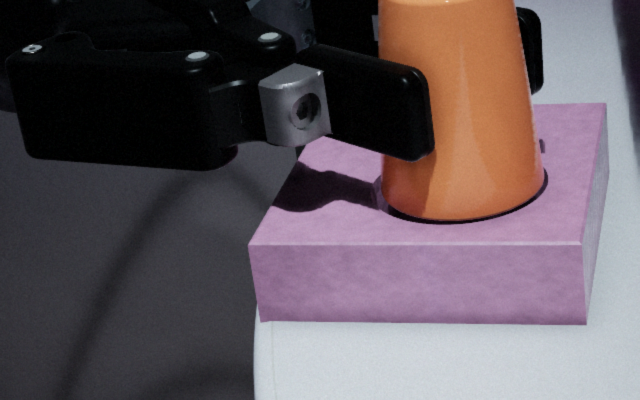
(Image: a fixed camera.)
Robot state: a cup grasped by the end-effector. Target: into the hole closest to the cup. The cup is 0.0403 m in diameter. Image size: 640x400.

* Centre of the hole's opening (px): [458, 184]
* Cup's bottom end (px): [462, 182]
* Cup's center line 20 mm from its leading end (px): [455, 109]
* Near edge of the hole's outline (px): [462, 223]
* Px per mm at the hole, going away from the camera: 1.7
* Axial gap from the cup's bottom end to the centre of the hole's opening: 1.3 mm
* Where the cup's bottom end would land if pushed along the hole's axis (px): [462, 187]
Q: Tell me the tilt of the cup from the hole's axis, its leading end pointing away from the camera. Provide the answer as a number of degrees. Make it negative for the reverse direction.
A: 1
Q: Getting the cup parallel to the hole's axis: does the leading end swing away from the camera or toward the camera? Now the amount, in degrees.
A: 1 deg toward
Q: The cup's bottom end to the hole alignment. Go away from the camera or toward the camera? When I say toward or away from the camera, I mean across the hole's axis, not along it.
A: Away
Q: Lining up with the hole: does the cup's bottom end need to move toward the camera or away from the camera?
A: Away
